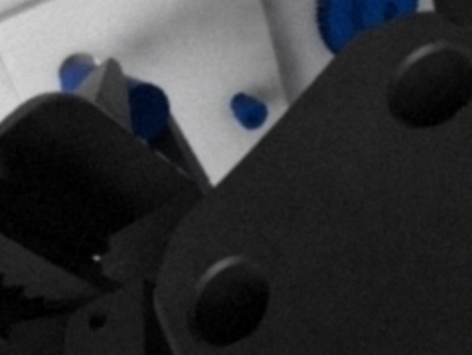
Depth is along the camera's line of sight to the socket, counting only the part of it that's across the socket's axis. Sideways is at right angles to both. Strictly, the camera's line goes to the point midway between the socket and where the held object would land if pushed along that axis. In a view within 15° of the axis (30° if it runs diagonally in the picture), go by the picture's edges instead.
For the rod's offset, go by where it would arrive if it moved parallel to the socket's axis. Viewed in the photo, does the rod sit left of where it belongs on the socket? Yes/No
Yes
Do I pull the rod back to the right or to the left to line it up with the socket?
right
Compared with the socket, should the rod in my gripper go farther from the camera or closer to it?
It should go farther from the camera.
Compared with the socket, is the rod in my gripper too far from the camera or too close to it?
It's too close to the camera.
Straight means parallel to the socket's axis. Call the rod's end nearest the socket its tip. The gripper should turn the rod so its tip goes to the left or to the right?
So the tip goes to the right.
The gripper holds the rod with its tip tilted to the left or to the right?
The tip is tilted to the left.
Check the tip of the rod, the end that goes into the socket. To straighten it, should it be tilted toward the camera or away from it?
Toward the camera
